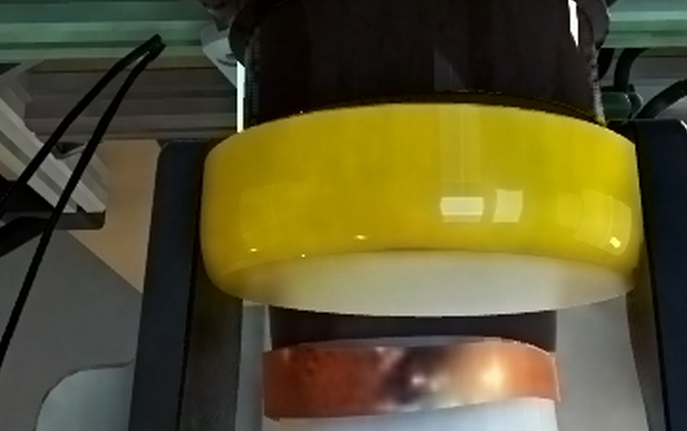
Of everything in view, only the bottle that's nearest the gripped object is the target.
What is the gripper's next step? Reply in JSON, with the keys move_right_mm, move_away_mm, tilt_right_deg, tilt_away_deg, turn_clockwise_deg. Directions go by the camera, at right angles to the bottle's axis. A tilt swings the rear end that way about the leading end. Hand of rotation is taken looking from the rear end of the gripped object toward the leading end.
{"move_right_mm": 0.1, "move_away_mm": 3.9, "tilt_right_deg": 2, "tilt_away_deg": 0, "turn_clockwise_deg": 0}
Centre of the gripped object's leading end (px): x=422, y=172
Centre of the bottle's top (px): x=422, y=154
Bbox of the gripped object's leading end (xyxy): [204, 102, 643, 219]
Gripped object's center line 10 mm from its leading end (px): x=423, y=250
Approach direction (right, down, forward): [-0.02, -0.91, 0.42]
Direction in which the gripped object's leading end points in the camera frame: [0.01, -0.91, 0.42]
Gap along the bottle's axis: 3.5 mm
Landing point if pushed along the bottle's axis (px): x=421, y=146
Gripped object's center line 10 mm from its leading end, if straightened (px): x=426, y=249
